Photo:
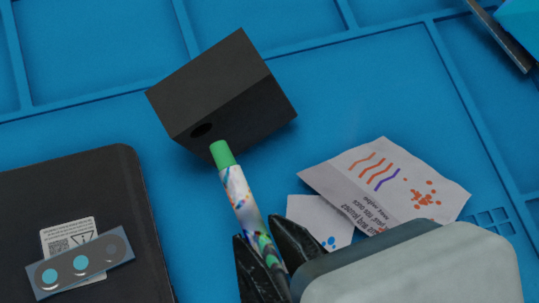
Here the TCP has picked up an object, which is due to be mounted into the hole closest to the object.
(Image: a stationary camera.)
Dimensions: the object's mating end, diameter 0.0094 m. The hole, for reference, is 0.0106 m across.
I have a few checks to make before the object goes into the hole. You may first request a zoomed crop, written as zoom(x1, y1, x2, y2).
zoom(170, 110, 280, 220)
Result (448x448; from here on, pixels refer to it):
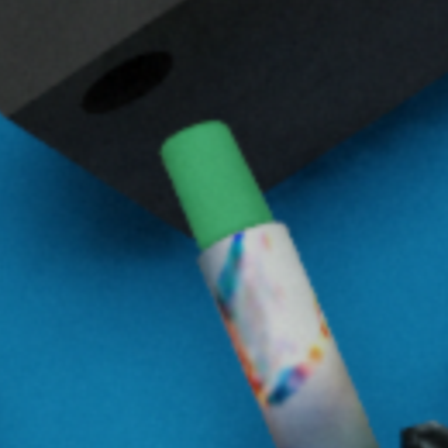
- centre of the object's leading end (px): (191, 134)
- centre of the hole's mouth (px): (127, 82)
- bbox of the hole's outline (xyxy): [81, 51, 173, 113]
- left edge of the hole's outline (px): (82, 109)
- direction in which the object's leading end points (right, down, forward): [-0.39, -0.90, 0.21]
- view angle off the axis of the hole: 68°
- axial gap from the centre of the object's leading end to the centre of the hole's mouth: 9.1 mm
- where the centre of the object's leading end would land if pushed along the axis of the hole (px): (148, 61)
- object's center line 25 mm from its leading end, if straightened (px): (316, 342)
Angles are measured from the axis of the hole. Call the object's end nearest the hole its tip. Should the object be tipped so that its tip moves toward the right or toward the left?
Its tip should move toward the left.
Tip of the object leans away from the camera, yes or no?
No
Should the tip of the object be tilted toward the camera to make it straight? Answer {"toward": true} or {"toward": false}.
{"toward": false}
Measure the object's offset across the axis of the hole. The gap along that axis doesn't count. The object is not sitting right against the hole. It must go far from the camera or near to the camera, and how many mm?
Far from the camera, by 2.1 mm.
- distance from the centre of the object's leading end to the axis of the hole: 3.6 mm
